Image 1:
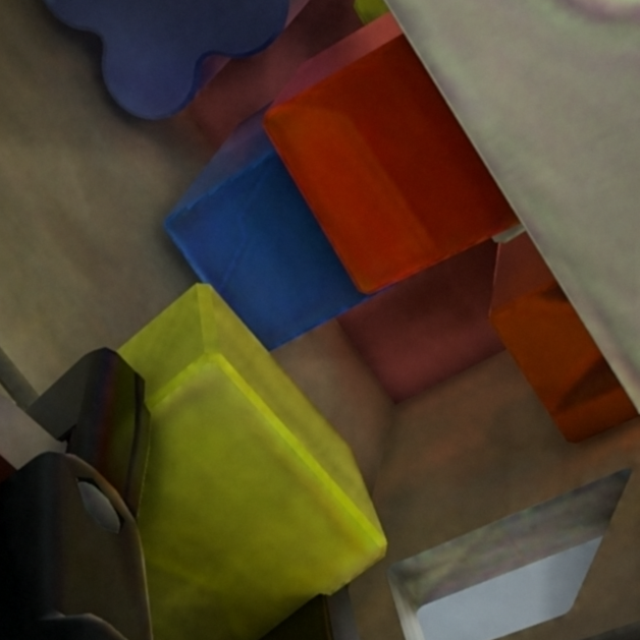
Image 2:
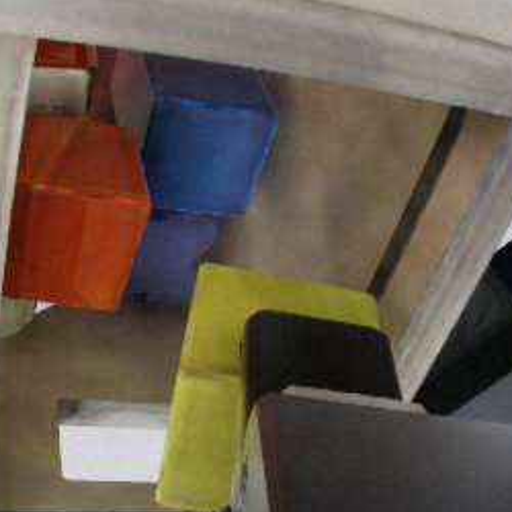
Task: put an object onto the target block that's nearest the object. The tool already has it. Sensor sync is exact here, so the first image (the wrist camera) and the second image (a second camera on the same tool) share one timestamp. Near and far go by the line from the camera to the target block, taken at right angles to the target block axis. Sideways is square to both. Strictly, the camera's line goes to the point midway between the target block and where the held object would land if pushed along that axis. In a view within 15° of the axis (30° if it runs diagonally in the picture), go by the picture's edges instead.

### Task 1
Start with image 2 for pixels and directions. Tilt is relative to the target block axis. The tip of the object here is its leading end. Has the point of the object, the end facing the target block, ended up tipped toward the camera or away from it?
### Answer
Away from it
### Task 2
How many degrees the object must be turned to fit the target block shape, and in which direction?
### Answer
5° clockwise
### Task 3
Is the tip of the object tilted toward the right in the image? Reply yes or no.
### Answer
yes
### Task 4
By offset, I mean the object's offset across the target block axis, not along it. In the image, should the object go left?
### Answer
Yes
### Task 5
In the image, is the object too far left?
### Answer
No
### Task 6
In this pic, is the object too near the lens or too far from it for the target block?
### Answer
Too near
